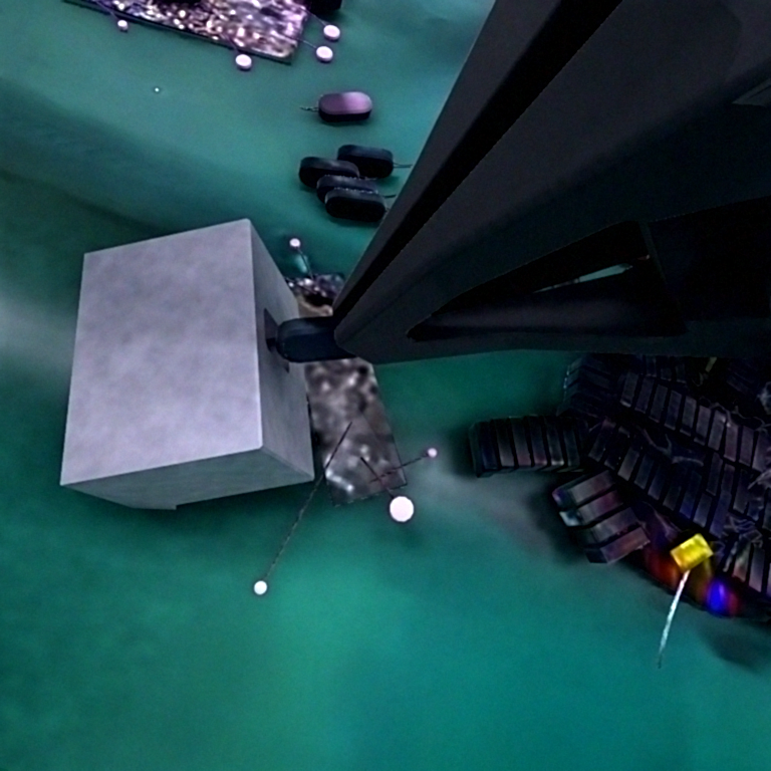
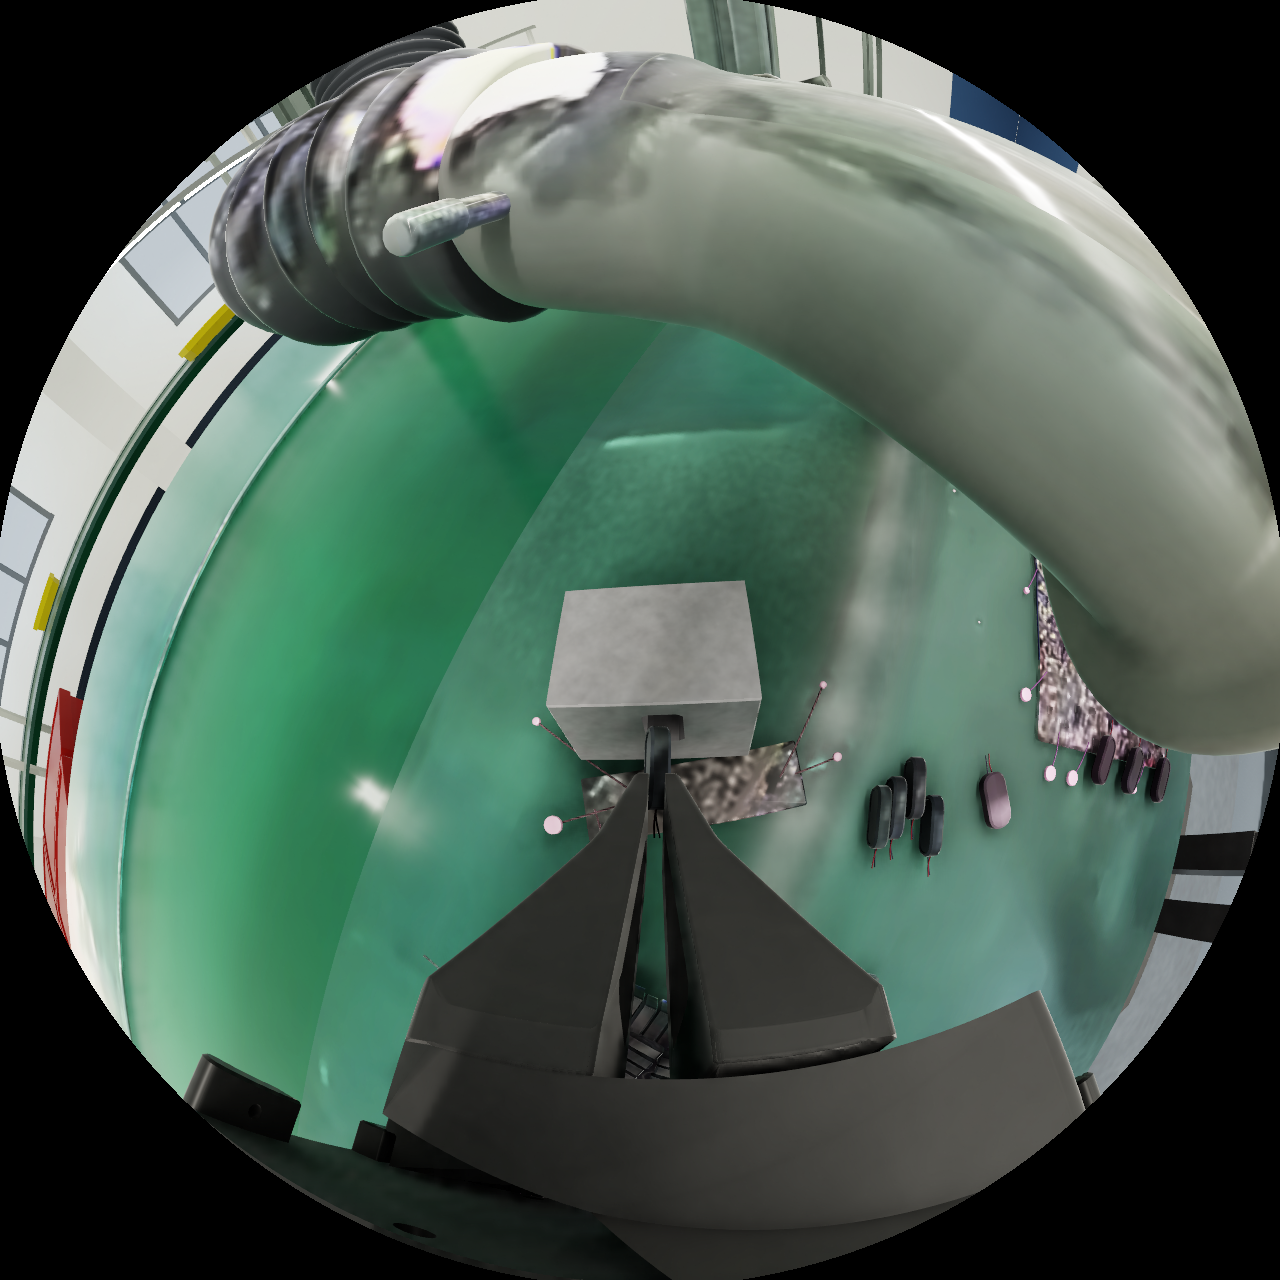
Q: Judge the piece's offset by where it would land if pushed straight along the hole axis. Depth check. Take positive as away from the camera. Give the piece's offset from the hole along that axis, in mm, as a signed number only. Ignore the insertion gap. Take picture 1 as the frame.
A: -2.6

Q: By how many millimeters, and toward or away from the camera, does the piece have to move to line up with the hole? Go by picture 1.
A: 2.6 mm away from the camera.

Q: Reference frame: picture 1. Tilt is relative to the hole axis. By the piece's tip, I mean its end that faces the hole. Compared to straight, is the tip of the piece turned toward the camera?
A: Yes

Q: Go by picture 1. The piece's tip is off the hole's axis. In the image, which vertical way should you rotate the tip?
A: Down

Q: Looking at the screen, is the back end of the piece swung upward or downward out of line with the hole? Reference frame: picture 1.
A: downward
